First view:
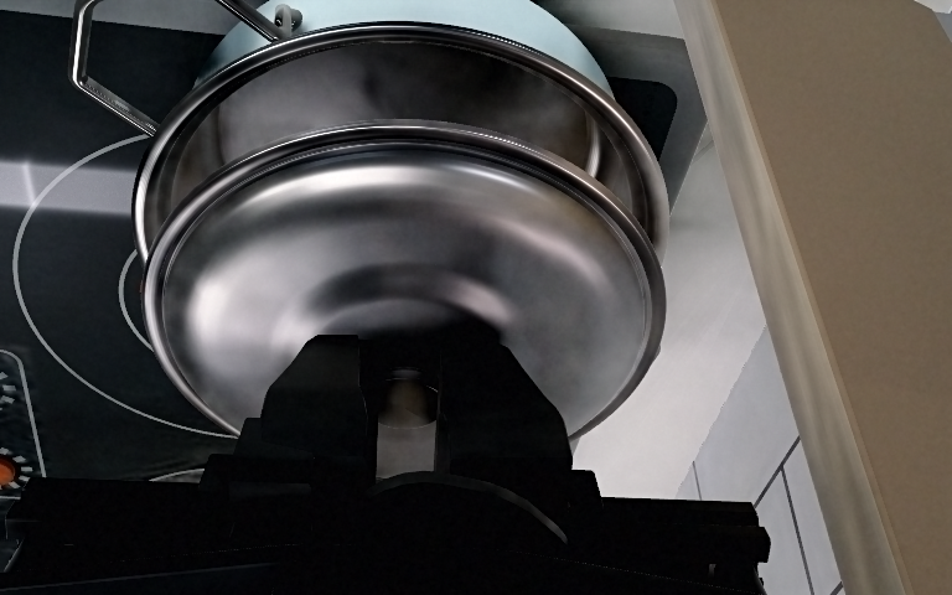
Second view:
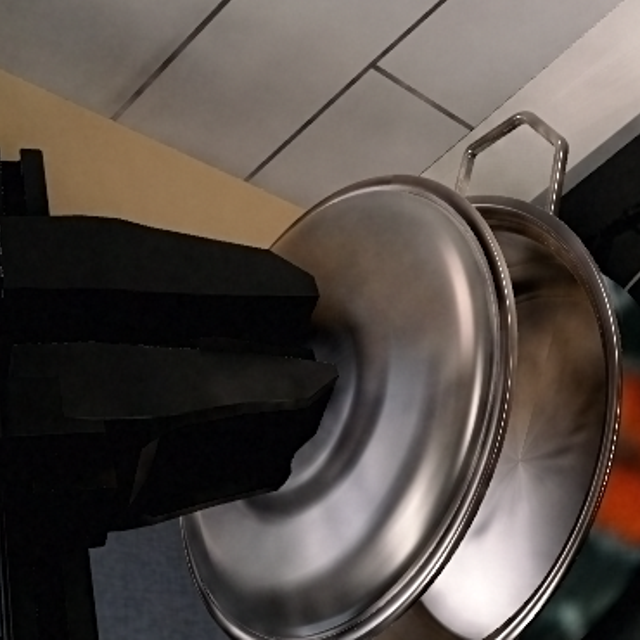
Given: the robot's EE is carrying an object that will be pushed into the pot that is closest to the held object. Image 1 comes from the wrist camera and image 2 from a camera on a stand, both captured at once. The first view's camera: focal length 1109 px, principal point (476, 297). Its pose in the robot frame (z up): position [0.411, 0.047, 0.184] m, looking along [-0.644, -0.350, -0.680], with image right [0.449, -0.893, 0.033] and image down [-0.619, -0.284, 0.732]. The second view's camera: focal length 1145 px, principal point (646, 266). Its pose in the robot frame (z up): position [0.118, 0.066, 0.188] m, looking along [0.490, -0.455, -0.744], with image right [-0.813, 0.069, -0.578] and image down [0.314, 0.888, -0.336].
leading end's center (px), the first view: (406, 325)
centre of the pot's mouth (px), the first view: (404, 252)
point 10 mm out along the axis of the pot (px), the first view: (403, 291)
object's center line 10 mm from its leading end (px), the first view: (405, 369)
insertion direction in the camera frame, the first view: [-0.03, -0.73, 0.68]
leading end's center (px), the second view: (335, 404)
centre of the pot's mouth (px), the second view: (415, 428)
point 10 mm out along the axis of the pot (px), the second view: (377, 416)
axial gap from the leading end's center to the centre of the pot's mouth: 19.2 mm
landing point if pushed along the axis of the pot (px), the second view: (411, 428)
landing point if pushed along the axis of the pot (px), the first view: (407, 249)

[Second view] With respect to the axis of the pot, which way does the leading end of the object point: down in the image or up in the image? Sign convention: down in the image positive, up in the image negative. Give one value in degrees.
-1

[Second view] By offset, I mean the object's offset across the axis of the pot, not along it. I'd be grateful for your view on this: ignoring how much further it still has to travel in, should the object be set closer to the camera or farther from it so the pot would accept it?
closer

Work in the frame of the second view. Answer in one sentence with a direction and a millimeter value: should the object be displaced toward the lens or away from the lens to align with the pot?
It should be displaced 1.1 mm toward the lens.

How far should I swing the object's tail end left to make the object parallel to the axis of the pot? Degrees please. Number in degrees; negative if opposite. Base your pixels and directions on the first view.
-1

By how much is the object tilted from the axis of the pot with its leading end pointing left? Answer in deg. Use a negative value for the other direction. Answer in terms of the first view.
-1
